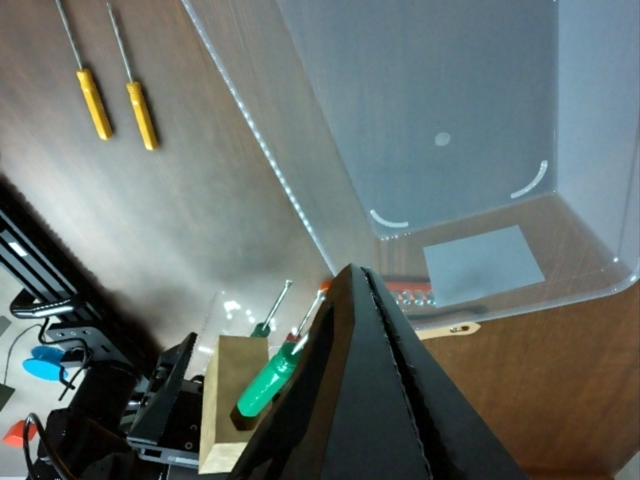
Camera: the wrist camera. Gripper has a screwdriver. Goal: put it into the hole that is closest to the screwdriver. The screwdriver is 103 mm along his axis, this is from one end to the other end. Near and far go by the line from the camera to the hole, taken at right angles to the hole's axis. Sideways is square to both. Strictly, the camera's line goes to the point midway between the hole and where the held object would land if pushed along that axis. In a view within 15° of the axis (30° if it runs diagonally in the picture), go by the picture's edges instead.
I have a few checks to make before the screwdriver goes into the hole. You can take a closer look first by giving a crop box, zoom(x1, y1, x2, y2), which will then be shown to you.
zoom(200, 360, 310, 470)
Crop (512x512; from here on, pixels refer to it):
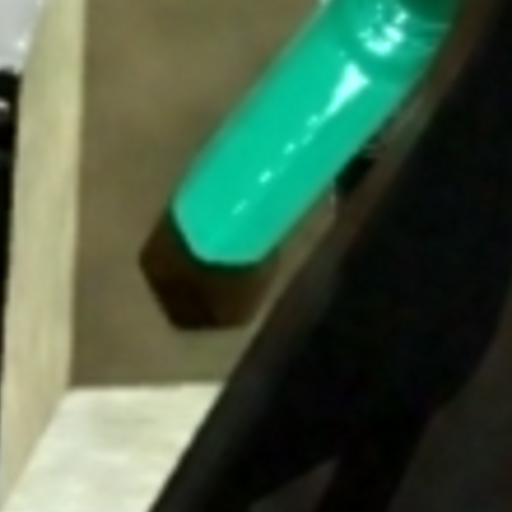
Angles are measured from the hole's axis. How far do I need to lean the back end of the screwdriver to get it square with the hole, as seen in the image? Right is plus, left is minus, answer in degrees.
-5°
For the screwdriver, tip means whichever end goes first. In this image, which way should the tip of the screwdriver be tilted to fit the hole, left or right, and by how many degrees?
Right, 5 degrees
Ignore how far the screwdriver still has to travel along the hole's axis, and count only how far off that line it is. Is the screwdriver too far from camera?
No
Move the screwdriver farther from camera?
Yes
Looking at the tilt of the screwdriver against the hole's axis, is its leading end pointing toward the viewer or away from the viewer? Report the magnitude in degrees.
4° toward
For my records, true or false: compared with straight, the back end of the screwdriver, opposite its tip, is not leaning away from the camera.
False
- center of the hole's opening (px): [211, 258]
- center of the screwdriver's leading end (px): [221, 216]
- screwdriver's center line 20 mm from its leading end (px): [294, 130]
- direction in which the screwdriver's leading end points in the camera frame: [-0.46, 0.67, 0.58]
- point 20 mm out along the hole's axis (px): [257, 182]
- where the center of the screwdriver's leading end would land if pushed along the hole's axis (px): [189, 270]
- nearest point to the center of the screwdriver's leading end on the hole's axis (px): [243, 205]
